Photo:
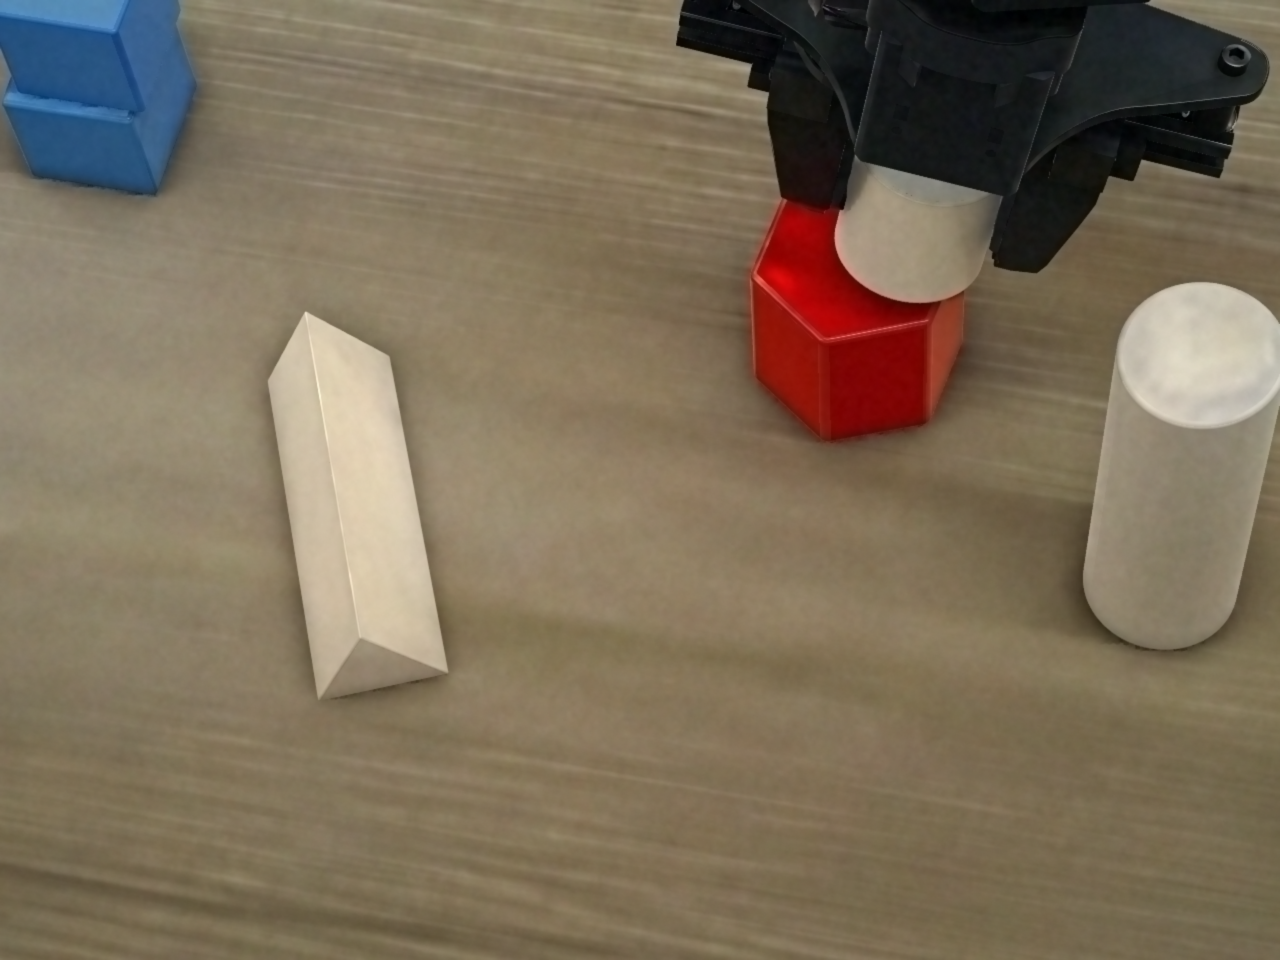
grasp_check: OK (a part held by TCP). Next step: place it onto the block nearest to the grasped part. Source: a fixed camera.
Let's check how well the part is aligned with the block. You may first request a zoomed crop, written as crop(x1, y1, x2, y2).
crop(540, 60, 1120, 640)
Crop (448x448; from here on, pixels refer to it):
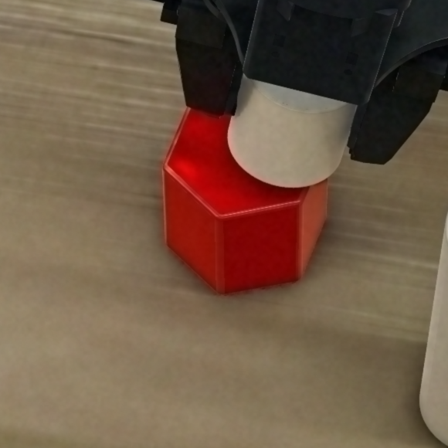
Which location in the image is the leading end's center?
[285, 143]
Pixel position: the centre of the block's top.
[245, 150]
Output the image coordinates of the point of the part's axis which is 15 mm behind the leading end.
[295, 104]
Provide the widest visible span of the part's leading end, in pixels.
117 px
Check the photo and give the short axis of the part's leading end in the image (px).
87 px
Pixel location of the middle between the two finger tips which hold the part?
[294, 108]
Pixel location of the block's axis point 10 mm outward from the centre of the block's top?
[245, 128]
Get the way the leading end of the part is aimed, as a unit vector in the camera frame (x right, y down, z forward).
[-0.10, 0.59, 0.80]
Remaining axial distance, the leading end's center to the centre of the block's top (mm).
6 mm
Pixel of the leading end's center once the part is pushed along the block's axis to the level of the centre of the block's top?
[285, 155]
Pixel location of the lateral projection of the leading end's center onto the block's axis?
[245, 138]
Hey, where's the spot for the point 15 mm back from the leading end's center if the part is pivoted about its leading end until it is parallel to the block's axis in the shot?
[285, 110]
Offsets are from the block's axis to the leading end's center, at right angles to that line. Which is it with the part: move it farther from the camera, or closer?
Move it farther from the camera, 2 mm.
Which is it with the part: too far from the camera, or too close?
Too close to the camera, 2 mm.
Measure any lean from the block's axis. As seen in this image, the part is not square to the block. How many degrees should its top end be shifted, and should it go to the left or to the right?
10 degrees, to the left
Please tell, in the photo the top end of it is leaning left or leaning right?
right
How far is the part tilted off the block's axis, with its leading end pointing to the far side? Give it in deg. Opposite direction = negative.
-8
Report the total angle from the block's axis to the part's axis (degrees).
13°
